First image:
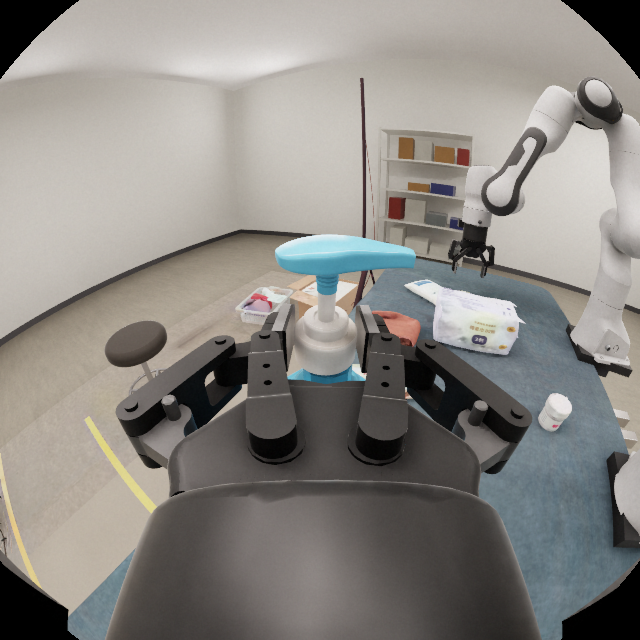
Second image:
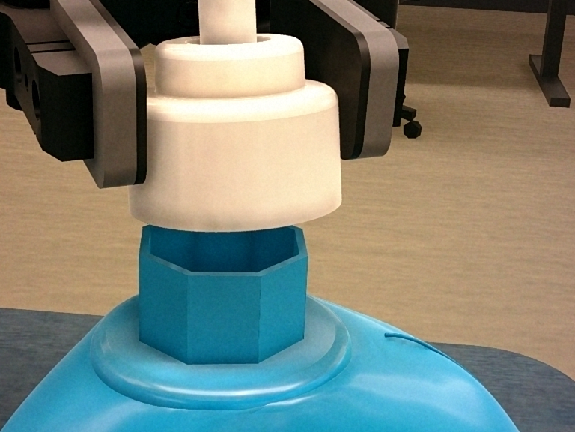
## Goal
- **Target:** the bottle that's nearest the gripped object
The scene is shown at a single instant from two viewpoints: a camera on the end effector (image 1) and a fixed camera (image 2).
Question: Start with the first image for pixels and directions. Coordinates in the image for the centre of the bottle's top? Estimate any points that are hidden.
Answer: (327, 362)
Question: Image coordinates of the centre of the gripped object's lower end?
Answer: (324, 352)
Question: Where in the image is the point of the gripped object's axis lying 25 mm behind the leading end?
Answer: (326, 318)
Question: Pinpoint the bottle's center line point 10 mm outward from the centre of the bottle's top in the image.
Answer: (328, 348)
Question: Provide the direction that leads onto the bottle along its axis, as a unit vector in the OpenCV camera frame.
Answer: [0.01, 0.87, 0.49]
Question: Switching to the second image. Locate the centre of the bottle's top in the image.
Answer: (223, 240)
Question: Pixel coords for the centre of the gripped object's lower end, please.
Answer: (235, 203)
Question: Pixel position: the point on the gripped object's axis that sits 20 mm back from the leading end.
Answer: (230, 83)
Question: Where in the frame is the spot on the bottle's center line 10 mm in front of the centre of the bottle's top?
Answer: (224, 185)
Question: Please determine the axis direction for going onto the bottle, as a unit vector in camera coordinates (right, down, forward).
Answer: [-0.04, 0.93, 0.37]
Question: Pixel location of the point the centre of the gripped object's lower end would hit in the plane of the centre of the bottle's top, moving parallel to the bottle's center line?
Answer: (234, 240)
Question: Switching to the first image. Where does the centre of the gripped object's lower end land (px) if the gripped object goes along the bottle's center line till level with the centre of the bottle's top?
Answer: (324, 361)
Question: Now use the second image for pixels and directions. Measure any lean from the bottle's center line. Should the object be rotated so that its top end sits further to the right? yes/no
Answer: yes
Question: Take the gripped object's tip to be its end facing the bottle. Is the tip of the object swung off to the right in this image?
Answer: Yes.
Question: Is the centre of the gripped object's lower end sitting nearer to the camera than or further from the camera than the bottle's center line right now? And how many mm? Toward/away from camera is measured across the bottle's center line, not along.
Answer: 0.1 mm further
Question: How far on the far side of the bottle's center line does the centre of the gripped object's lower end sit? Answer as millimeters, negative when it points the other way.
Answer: 0.1
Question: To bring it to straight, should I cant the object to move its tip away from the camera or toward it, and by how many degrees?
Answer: Tip away from the camera, 7°
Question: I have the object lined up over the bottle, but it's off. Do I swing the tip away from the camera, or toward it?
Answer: Away from the camera.
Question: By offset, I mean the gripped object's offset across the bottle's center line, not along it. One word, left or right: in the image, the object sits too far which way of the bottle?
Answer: right
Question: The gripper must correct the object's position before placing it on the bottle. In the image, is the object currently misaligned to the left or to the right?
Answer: To the right
